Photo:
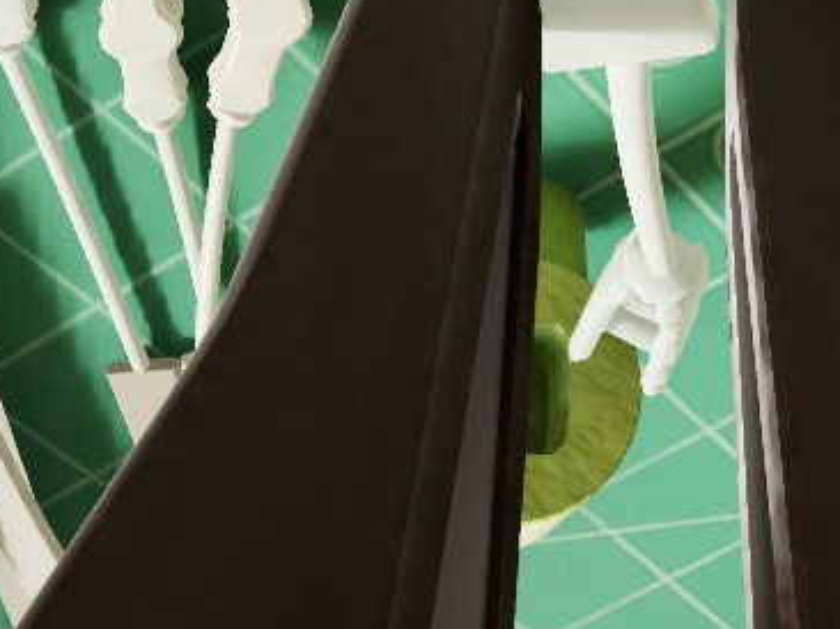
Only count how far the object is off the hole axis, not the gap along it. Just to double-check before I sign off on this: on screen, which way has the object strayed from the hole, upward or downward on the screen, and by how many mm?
Upward, 1.3 mm

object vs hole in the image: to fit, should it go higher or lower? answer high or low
low

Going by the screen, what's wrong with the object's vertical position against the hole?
It's high

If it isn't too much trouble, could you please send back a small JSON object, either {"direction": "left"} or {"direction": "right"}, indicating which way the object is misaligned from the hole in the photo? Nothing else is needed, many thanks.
{"direction": "right"}

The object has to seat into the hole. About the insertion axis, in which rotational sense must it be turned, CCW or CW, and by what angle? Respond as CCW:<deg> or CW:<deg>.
CCW:22.1
